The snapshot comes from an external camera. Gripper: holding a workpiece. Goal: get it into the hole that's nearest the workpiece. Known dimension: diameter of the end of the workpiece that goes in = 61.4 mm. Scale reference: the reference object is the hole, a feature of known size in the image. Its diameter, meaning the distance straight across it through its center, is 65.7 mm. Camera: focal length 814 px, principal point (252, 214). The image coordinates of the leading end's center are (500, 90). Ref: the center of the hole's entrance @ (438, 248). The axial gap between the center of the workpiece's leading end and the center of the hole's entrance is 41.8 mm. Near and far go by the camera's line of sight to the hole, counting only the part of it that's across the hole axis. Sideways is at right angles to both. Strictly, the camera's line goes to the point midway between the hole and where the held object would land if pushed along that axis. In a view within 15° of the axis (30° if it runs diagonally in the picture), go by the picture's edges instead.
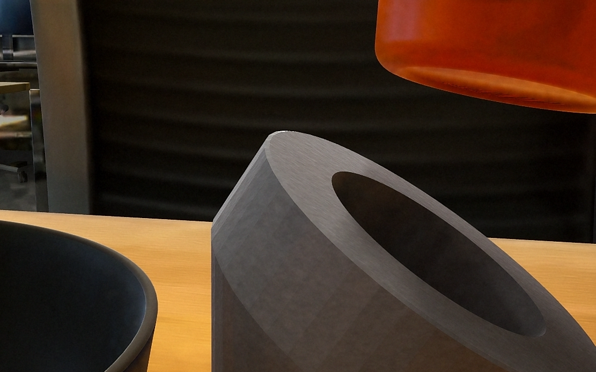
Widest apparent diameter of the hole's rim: 264 px
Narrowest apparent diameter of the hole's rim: 61 px
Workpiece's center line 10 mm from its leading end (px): (511, 44)
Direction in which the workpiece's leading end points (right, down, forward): [-0.20, 0.98, 0.09]
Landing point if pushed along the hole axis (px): (388, 240)

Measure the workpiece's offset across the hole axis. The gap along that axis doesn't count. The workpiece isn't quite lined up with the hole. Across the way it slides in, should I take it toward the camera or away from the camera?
away

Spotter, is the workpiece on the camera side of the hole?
Yes

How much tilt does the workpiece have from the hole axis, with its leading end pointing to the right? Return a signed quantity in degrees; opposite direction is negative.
+24

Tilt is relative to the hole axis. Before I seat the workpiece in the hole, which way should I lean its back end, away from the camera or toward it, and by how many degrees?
Toward the camera, by 9 degrees.

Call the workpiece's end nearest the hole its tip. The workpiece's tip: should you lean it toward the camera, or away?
away
